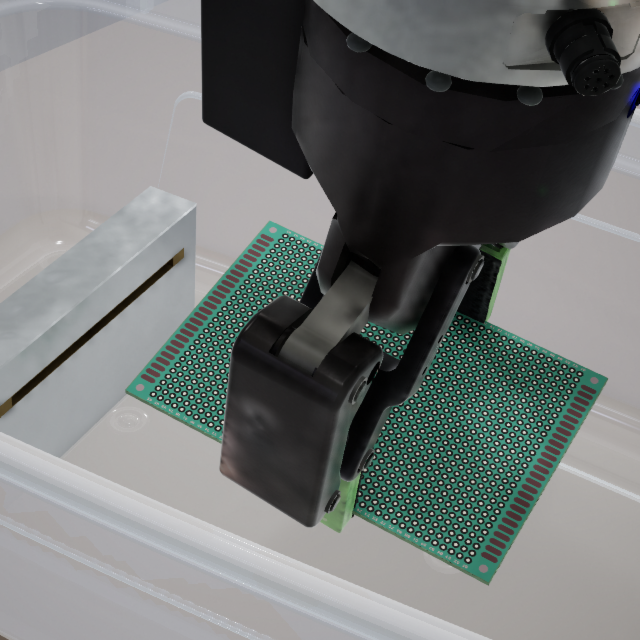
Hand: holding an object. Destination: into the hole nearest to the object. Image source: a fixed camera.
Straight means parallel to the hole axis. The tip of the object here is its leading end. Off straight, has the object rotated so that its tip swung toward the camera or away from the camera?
Toward the camera
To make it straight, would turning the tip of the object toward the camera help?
No
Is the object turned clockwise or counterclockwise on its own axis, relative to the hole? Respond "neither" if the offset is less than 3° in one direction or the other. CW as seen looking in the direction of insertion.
counterclockwise
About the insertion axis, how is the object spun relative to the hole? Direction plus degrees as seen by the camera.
CCW 13°
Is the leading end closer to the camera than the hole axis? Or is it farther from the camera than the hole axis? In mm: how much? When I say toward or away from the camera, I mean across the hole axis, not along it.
farther, 17.1 mm
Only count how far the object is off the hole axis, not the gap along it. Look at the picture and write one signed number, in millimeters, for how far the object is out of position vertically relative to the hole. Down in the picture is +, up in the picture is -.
-19.1 mm
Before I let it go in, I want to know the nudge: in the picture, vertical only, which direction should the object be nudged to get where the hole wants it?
Down
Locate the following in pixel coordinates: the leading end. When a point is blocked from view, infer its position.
(200, 302)
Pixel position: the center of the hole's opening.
(98, 326)
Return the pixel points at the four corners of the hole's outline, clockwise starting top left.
(11, 397), (173, 257), (173, 266), (12, 406)
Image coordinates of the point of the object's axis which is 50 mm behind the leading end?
(339, 371)
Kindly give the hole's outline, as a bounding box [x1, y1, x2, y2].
[11, 257, 173, 406]
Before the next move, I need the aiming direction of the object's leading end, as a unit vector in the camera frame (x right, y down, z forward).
[-0.86, -0.42, 0.30]
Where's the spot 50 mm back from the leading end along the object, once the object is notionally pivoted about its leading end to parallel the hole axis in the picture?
(342, 359)
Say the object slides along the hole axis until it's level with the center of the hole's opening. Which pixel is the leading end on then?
(146, 280)
